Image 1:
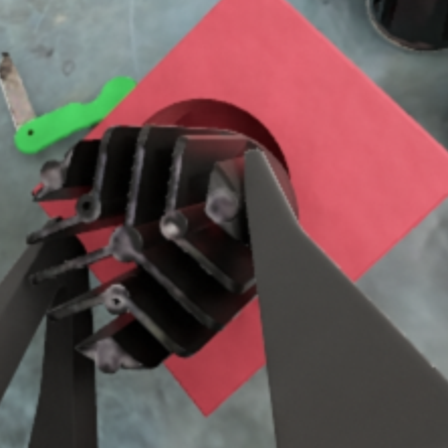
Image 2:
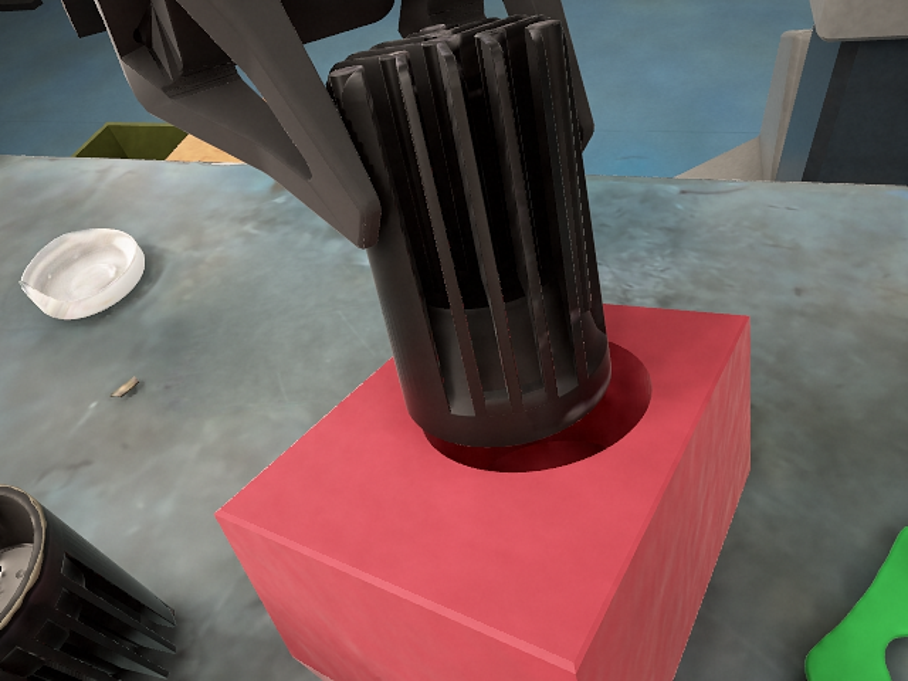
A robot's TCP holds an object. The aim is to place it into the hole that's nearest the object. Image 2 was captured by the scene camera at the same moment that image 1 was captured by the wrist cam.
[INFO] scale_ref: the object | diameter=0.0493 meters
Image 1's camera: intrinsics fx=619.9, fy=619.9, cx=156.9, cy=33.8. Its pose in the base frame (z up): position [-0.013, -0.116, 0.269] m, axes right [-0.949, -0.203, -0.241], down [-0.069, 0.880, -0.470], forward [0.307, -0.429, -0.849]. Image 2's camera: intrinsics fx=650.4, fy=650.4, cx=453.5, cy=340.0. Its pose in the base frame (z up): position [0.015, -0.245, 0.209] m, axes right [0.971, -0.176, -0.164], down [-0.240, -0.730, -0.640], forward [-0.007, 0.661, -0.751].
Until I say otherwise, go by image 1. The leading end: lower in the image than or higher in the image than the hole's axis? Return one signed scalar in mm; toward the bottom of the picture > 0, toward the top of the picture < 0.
+7.3
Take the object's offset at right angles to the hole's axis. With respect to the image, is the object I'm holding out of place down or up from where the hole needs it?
down
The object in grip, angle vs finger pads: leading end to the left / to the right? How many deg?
1 deg right
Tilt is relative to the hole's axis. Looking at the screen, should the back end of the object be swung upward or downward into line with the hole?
downward
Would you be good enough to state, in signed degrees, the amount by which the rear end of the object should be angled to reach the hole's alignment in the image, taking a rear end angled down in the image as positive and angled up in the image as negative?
+3°
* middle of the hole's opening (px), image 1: [201, 187]
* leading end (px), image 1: [213, 213]
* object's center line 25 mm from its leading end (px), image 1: [192, 220]
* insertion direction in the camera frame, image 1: [0.29, 0.14, 0.95]
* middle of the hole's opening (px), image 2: [532, 393]
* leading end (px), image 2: [505, 376]
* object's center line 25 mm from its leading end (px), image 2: [487, 285]
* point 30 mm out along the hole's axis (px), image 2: [508, 276]
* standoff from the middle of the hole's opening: 1.7 mm
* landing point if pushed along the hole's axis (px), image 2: [506, 382]
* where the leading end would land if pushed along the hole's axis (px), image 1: [214, 212]
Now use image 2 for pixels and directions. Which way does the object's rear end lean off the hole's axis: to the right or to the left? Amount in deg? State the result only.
1 deg right
